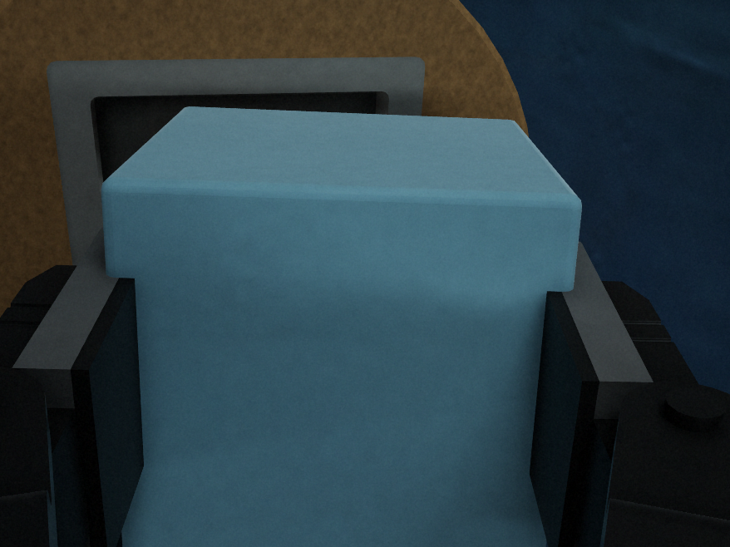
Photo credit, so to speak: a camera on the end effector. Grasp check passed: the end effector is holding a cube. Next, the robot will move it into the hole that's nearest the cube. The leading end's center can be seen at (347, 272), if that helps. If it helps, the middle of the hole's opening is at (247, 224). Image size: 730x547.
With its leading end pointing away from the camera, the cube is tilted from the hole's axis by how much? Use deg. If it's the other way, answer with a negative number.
+16

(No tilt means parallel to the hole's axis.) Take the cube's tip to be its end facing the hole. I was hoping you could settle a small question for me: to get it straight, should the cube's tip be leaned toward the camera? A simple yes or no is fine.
Yes
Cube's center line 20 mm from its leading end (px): (344, 316)
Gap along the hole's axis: 33.2 mm
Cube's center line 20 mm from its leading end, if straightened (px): (371, 345)
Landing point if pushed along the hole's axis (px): (316, 179)
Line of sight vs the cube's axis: 18°

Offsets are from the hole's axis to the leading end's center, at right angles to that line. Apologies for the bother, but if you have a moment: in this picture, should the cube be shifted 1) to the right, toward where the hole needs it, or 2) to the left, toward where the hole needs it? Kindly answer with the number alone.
2

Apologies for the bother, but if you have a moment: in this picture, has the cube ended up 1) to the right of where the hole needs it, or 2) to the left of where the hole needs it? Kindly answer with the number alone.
1
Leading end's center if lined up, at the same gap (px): (267, 324)

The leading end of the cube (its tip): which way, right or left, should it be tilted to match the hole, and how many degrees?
Left, 8°

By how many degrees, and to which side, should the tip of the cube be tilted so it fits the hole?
8° to the left
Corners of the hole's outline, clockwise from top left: (89, 96), (389, 91), (375, 328), (117, 347)

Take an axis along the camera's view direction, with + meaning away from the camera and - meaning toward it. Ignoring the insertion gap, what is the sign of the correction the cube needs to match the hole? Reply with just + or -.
+

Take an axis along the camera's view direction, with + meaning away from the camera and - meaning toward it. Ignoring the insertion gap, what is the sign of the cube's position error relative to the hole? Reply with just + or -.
-
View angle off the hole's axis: 29°
